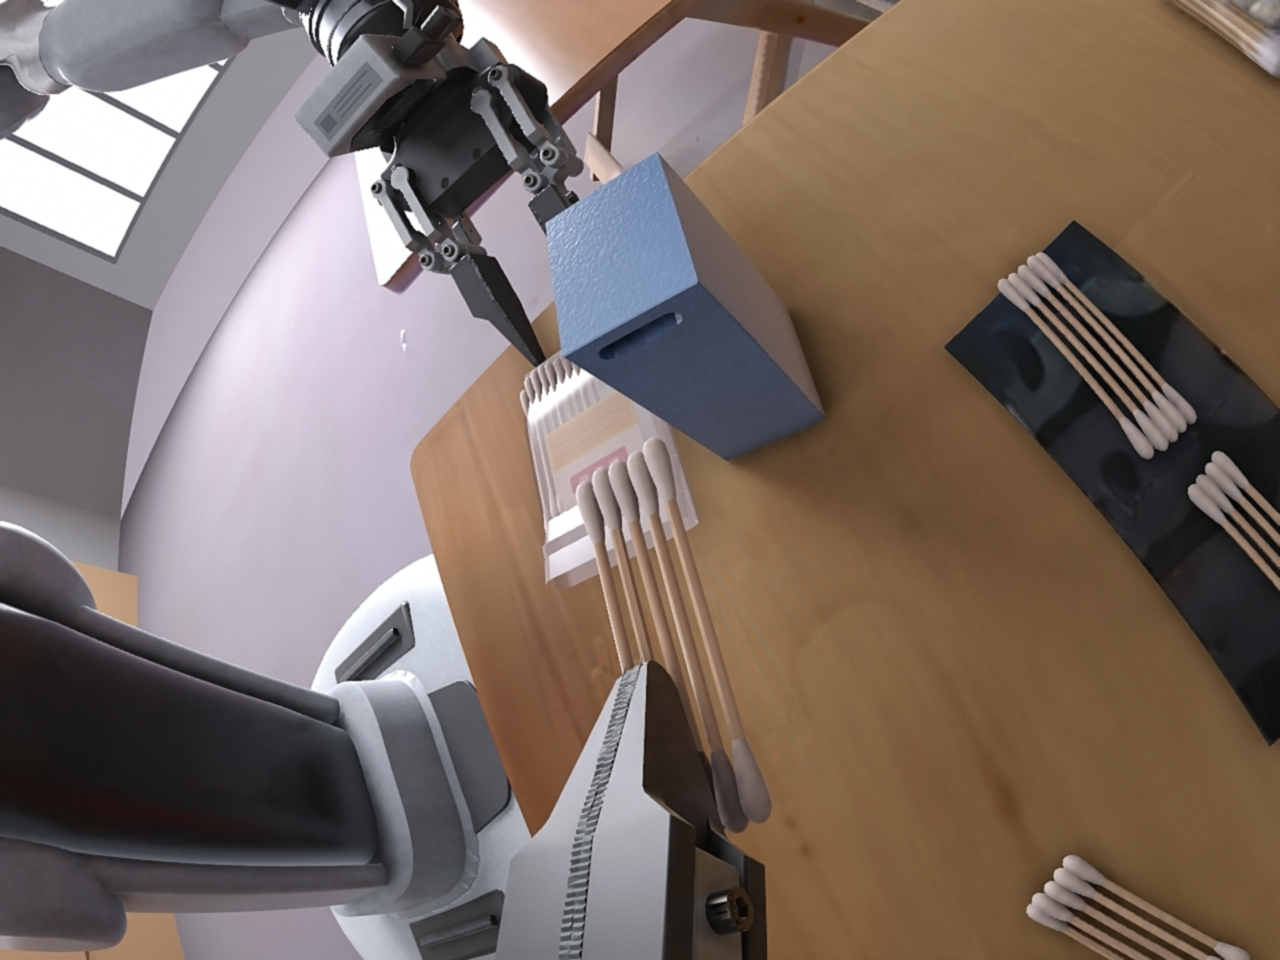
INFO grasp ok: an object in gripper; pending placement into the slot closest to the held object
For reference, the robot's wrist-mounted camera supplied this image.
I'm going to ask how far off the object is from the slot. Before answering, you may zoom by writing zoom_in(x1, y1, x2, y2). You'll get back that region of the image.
zoom_in(290, 130, 1050, 890)
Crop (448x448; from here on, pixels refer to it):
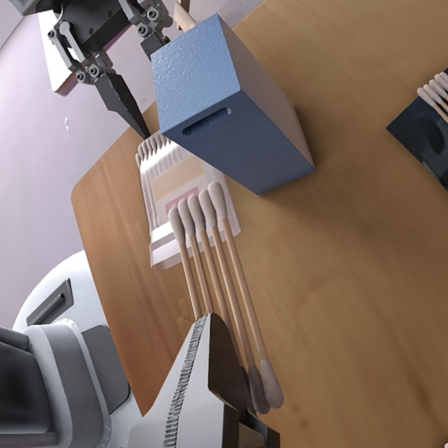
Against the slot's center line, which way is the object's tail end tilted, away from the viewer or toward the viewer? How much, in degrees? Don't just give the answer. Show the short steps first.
Leading end at (193, 193)
30 mm back along its center line: (216, 280)
If it were straight, that would be at (210, 284)
The difference has a component of 2.0 px toward the viewer
At about 0.75 px/mm, that's 2.0 / 0.75 = 2.7 mm
Its tail end leans asin(2.7 / 30) = 5° that way, so its leading end points away from the viewer
So: toward, 5°
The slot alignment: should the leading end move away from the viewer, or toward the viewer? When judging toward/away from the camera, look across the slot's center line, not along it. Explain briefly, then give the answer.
Leading end at (193, 193), slot at (206, 122)
Gap along the axis ≈ 32.0 mm
Pushed straight in, it lands at (180, 116)
Its miss has a component of 11.0 px toward the viewer
Scale that way ≈ 1.61 px/mm
Offset = 11.0 / 1.61 = 6.8 mm
So: away
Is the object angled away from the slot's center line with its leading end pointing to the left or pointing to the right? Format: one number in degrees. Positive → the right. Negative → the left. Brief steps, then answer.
Leading end at (193, 193)
30 mm back along its center line: (216, 280)
If it were straight, that would be at (210, 284)
The difference has a component of 7.4 px to the right
At about 3.44 px/mm, that's 7.4 / 3.44 = 2.2 mm
Its tail end leans asin(2.2 / 30) = 4° that way, so its leading end points to the left
So: -4
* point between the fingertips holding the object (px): (209, 313)
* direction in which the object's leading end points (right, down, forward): [-0.23, -0.84, 0.48]
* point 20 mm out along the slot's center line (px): (215, 167)
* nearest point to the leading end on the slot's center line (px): (222, 197)
